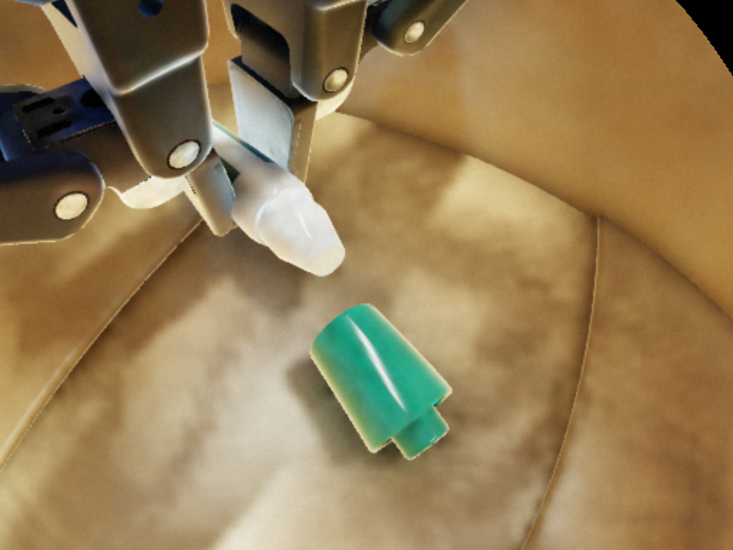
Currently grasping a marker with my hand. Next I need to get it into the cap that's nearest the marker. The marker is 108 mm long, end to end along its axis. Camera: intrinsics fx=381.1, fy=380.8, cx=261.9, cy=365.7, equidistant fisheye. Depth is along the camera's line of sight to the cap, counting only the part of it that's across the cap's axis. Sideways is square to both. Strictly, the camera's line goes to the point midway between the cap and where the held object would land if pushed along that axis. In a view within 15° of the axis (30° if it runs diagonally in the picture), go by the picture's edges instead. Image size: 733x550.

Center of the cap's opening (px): [342, 331]
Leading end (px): [329, 260]
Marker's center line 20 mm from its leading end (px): [277, 211]
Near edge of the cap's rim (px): [332, 322]
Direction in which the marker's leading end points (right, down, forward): [0.50, 0.73, -0.47]
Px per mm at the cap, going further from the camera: 1.7
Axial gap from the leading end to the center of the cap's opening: 12 mm
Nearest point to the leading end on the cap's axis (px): [309, 291]
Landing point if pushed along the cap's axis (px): [365, 300]
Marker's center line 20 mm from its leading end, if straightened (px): [275, 205]
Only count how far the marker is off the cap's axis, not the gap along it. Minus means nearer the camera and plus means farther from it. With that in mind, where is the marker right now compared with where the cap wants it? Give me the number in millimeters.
-4 mm
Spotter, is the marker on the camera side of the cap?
Yes
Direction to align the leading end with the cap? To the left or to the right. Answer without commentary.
Left
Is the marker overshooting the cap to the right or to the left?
right
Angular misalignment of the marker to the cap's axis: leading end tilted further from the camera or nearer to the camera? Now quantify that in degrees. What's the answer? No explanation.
5.3 degrees nearer
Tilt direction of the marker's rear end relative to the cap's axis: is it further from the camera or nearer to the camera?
Further
